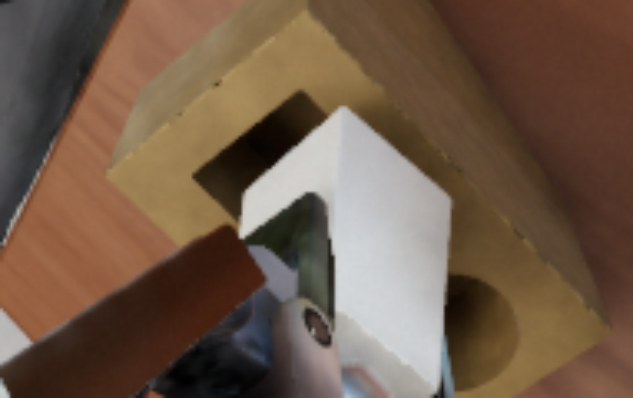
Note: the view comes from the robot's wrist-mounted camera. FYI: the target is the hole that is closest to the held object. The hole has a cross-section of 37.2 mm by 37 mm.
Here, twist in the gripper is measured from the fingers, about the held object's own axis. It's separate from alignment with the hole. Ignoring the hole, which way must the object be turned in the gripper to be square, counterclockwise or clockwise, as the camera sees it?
It must be turned clockwise in the gripper.
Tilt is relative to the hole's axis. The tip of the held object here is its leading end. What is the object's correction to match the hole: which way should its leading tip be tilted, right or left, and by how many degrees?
Left, 3.4 degrees
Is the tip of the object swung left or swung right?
It's swung right.
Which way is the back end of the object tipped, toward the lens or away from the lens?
Away from the lens
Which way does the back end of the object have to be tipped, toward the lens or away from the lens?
Toward the lens
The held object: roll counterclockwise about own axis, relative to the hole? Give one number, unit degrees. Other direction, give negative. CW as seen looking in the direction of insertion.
5.1
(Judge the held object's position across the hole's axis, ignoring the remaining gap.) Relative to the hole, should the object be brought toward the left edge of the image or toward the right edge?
It should be brought toward the left edge.
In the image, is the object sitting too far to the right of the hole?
Yes
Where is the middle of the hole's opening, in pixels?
(295, 183)
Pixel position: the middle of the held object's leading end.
(346, 194)
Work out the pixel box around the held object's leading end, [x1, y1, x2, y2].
[242, 101, 453, 280]
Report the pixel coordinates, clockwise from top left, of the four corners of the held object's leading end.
(242, 190), (344, 101), (453, 197), (348, 280)
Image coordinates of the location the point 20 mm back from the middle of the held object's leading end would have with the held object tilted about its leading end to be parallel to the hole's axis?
(347, 246)
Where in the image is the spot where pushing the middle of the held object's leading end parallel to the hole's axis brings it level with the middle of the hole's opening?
(346, 181)
